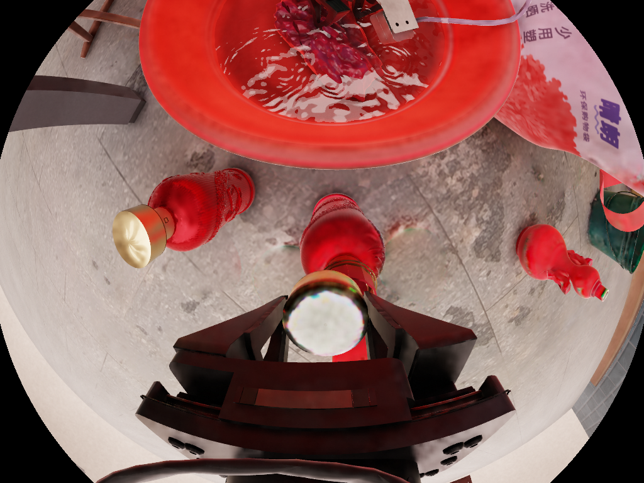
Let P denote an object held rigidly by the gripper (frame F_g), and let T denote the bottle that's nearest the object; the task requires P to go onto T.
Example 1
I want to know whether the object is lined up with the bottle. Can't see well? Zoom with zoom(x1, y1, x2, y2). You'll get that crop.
zoom(230, 220, 410, 400)
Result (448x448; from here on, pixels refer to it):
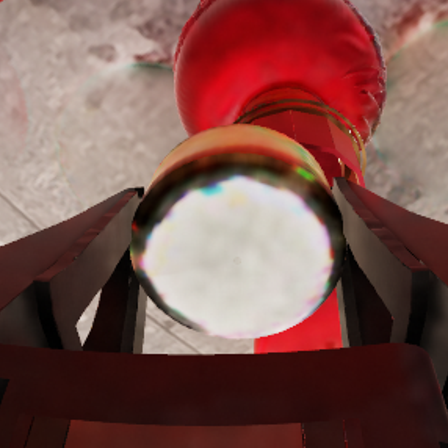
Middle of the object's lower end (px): (239, 210)
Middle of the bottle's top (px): (294, 206)
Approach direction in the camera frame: [0.02, -0.36, 0.93]
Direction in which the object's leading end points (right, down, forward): [0.02, -0.17, 0.99]
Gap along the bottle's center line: 10.7 mm
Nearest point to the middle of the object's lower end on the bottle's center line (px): (298, 231)
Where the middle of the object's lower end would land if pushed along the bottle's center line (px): (239, 186)

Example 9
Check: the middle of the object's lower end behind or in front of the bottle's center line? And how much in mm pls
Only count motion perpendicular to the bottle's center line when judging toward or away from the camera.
7.8 mm in front

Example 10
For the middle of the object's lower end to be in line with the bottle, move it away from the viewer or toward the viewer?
Away

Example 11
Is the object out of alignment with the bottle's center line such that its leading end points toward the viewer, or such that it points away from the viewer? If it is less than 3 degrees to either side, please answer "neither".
Away
